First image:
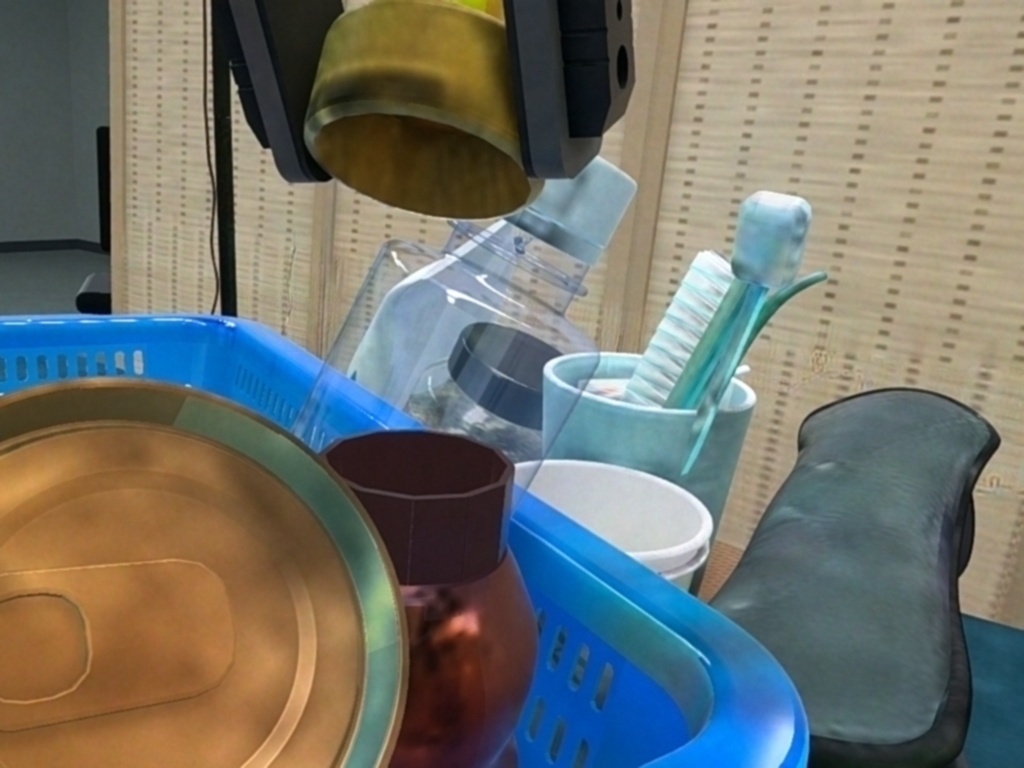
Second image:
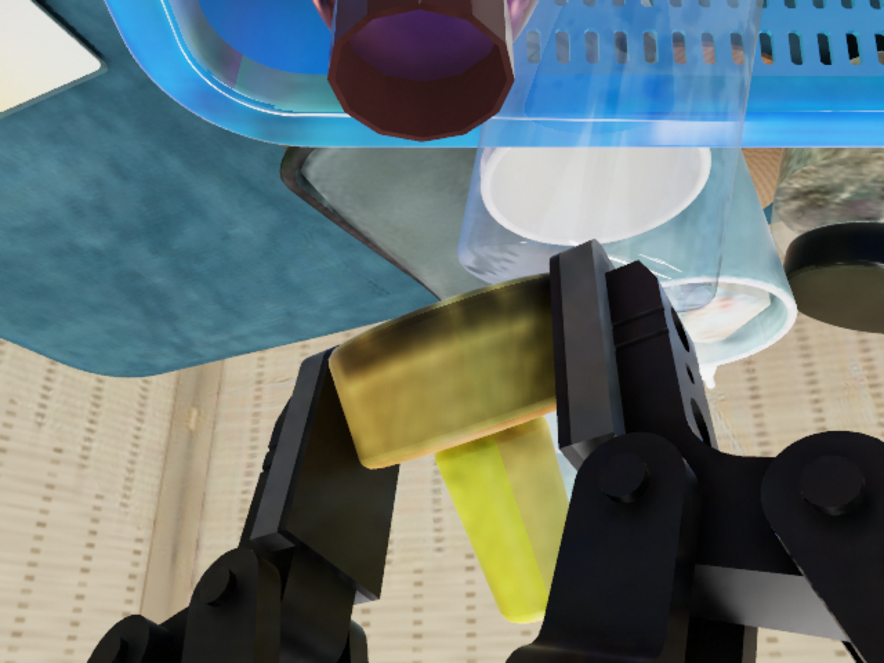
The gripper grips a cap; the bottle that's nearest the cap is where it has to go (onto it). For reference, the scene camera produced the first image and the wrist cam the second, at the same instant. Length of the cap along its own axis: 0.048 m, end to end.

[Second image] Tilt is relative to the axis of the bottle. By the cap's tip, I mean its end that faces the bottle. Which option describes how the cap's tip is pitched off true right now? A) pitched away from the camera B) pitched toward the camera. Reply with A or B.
B
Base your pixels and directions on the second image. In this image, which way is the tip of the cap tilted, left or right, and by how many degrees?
Left, 18.4 degrees
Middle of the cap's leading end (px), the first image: (423, 172)
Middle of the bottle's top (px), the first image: (417, 459)
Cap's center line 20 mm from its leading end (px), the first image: (445, 67)
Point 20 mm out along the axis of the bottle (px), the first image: (424, 351)
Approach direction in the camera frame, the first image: [-0.09, 0.96, 0.26]
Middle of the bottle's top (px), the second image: (420, 80)
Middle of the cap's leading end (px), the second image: (447, 314)
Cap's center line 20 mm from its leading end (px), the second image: (488, 433)
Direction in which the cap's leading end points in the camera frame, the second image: [-0.32, -0.94, 0.10]
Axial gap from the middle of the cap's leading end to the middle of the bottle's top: 49.9 mm
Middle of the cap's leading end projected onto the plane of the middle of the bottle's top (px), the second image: (444, 80)
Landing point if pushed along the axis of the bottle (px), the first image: (406, 451)
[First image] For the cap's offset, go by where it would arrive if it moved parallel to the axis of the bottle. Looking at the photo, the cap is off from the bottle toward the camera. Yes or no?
No
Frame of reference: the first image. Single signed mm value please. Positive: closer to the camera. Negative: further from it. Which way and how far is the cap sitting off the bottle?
-4.0
